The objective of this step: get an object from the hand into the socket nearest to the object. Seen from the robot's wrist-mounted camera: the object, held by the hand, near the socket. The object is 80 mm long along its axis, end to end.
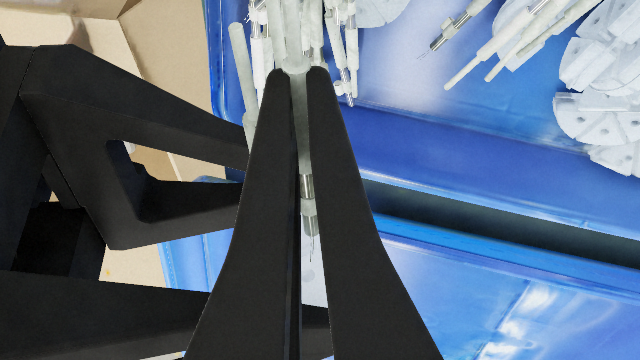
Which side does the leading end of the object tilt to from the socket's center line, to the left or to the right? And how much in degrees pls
left, 1°
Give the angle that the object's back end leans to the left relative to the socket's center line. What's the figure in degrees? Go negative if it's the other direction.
-1
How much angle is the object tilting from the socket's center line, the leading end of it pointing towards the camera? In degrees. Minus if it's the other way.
-1
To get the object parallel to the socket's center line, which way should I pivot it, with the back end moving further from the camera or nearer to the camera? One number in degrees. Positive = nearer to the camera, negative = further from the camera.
-1
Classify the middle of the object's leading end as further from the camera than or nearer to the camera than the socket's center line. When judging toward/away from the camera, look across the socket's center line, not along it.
further
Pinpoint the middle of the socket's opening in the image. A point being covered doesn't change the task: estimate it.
(307, 275)
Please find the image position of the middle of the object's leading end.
(311, 257)
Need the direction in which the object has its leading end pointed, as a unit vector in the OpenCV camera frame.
[0.04, 0.60, 0.80]
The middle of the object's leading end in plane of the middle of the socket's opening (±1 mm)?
no
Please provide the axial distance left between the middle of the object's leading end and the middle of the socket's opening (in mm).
2.9 mm
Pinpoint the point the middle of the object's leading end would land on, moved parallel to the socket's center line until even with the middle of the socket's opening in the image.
(312, 264)
